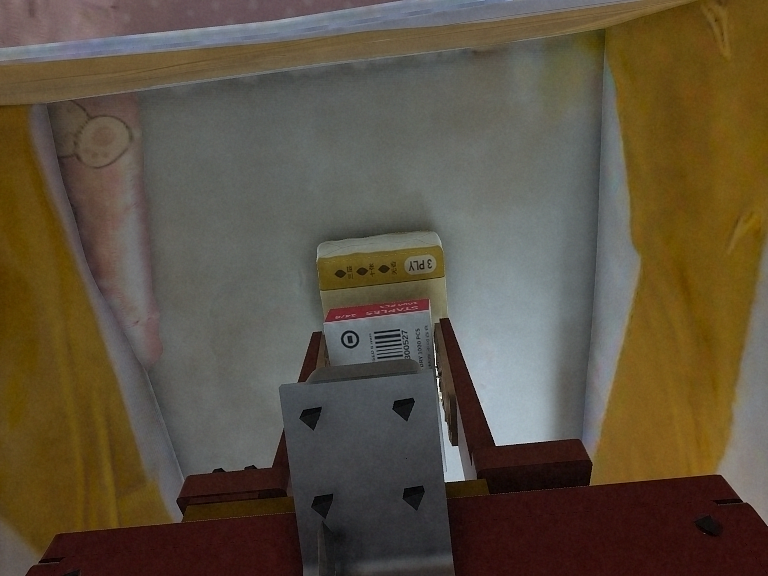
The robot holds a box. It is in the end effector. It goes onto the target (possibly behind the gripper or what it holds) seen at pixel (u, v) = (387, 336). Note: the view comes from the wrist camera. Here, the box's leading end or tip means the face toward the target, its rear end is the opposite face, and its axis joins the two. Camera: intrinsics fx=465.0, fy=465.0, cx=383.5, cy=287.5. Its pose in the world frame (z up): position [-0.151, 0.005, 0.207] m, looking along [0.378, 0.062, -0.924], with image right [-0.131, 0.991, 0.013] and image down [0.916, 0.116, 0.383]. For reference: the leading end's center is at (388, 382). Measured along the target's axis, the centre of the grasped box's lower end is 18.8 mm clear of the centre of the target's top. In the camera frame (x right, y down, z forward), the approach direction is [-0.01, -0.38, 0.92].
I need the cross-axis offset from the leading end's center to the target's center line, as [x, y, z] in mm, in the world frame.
[-10.5, -1.7, 0.0]
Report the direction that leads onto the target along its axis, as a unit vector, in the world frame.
[0.00, 0.00, -1.00]
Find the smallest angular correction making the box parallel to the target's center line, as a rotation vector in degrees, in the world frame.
[-2, 3, 0]
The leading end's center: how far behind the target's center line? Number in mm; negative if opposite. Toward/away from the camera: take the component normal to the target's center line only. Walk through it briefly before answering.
Leading end at (388, 382), target at (387, 336)
Gap along the axis ≈ 18.8 mm
Pushed straight on, it lands at (387, 357)
Its miss has a component of 21.5 px away from the viewer
Scale that way ≈ 2.03 px/mm
Offset = 21.5 / 2.03 = 10.6 mm
Answer: 10.6
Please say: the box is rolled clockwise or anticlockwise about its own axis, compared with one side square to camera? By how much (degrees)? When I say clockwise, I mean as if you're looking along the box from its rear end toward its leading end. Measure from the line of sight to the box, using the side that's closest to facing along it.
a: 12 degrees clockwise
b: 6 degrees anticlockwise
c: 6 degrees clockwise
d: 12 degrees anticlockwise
b
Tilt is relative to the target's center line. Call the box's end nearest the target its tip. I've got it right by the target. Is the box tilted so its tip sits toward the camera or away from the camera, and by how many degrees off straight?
Tip away from the camera, 4°
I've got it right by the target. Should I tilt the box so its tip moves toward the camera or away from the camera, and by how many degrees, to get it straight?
Tip toward the camera, 4°
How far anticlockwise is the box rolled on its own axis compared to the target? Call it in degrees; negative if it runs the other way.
0
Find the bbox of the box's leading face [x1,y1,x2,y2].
[328, 297, 442, 457]
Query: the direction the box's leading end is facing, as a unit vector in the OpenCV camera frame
[0.01, -0.32, 0.95]
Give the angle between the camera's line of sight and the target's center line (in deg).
28
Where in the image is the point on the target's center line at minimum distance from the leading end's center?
(388, 359)
